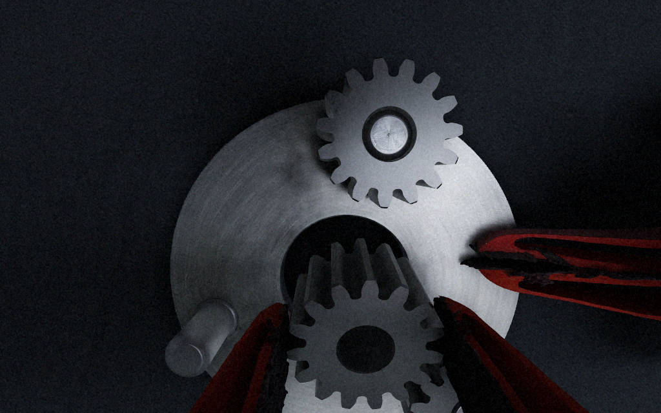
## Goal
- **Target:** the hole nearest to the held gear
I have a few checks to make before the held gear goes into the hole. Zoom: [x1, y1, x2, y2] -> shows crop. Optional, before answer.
[240, 160, 480, 400]
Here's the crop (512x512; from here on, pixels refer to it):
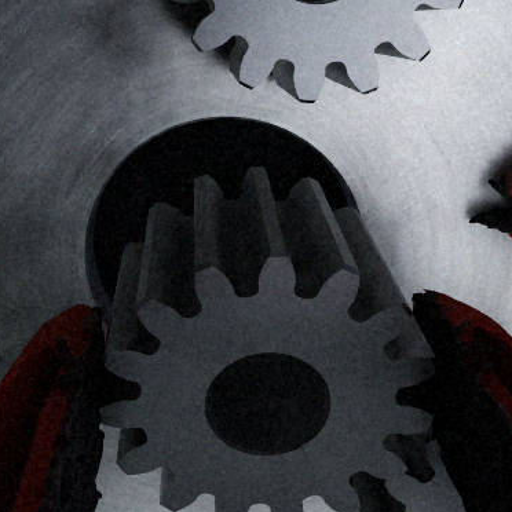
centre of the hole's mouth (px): [225, 255]
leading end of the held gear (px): [249, 286]
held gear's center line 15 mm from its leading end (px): [258, 348]
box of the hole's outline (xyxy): [86, 119, 363, 384]
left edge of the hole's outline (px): [88, 278]
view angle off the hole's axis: 21.0 degrees
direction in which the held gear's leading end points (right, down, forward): [0.00, -0.29, 0.96]
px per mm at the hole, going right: 5.5
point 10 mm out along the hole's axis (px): [227, 277]
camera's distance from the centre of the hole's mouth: 12.0 cm
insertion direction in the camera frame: [0.00, -0.12, 0.99]
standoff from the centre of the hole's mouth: 13.8 mm
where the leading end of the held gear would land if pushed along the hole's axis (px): [243, 255]
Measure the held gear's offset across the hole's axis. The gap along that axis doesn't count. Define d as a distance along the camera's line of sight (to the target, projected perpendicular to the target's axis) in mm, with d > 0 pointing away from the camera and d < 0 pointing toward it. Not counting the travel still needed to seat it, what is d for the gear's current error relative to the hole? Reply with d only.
0.6
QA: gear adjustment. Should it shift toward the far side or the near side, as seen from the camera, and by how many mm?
Near side, 0.6 mm
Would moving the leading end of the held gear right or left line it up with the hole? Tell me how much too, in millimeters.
3.2 mm left
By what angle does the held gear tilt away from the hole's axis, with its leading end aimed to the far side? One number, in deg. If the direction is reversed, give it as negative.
-9.8
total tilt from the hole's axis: 9.9 degrees
